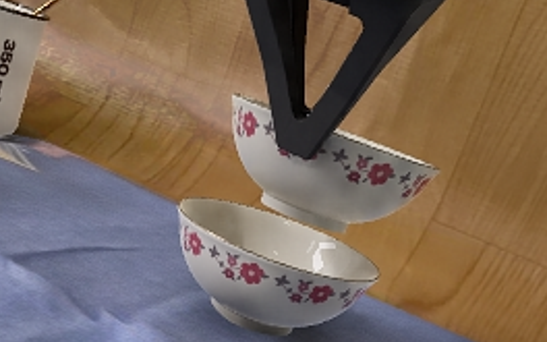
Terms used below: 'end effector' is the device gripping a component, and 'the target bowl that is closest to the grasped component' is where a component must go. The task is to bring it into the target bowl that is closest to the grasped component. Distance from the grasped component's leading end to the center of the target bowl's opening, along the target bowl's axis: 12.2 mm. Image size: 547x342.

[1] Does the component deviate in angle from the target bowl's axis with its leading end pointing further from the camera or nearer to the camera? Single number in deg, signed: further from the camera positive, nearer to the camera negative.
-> -3.0

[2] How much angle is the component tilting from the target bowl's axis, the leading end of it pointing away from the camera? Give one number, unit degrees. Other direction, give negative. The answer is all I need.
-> -3.0

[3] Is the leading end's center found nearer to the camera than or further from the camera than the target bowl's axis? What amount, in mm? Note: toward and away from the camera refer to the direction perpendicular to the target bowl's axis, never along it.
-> Unclear from this view: probably between 17.0 mm nearer and 1.0 mm further. A closer look or another angle would help.

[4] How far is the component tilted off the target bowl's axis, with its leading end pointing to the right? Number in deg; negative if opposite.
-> -0.8

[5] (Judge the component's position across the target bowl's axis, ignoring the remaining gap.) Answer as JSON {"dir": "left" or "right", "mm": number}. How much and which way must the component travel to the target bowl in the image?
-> {"dir": "left", "mm": 6.3}

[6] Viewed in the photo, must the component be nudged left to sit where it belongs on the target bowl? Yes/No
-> Yes

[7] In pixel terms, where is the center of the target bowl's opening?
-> [279, 236]

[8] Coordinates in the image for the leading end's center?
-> [303, 216]

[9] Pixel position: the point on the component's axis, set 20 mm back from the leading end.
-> [320, 171]

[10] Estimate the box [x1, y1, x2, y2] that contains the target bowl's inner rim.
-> [182, 198, 376, 279]

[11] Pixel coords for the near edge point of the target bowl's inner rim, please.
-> [270, 259]

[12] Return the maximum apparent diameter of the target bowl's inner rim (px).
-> 205

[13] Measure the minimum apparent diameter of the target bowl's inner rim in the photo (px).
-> 43

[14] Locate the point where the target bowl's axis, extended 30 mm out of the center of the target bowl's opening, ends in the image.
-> [303, 170]

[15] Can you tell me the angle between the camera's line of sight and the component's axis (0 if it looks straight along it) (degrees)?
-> 82.8

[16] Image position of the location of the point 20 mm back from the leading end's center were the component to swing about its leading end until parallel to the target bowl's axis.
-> [319, 171]

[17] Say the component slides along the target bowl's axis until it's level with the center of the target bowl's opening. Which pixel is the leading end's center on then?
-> [293, 242]
